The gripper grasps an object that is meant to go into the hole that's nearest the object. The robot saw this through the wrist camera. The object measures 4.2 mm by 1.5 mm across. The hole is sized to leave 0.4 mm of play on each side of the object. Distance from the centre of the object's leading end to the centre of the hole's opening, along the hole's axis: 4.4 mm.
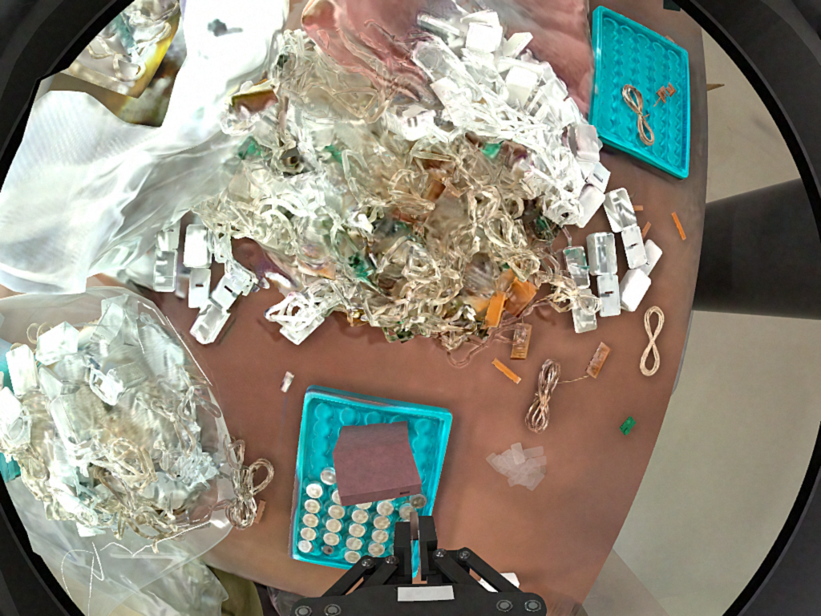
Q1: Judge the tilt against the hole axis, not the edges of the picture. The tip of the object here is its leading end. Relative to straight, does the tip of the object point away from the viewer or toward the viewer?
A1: away
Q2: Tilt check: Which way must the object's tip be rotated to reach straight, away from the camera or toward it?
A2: The tip must be rotated 25° toward the camera.
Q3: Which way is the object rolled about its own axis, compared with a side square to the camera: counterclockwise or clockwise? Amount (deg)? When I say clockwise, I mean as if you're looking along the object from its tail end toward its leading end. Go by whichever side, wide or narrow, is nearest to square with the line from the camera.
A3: Can't tell exactly from this view: somewhere between 11° clockwise and 45° counterclockwise. A closer look or another angle would help.
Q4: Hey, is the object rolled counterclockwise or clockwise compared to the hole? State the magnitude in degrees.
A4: Hard to tell from this view: probably between 26° clockwise and 30° counterclockwise. A closer look or another angle would help.
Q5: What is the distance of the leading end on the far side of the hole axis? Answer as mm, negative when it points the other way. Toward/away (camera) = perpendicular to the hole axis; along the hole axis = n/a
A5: 15
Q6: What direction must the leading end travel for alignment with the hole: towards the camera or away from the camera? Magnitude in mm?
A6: towards, 15 mm
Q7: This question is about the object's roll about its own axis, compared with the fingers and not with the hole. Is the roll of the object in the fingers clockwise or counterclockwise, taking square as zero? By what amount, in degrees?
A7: Hard to tell from this view: somewhere between 50° clockwise and 6° counterclockwise. I'd look again from closer, or from another side.
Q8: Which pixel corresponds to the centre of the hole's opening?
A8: (404, 492)
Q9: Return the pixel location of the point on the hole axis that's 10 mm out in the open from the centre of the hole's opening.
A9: (409, 509)
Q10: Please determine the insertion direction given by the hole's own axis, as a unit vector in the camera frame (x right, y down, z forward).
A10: [-0.24, -0.52, 0.82]
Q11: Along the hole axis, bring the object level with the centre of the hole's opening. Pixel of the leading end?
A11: (411, 505)
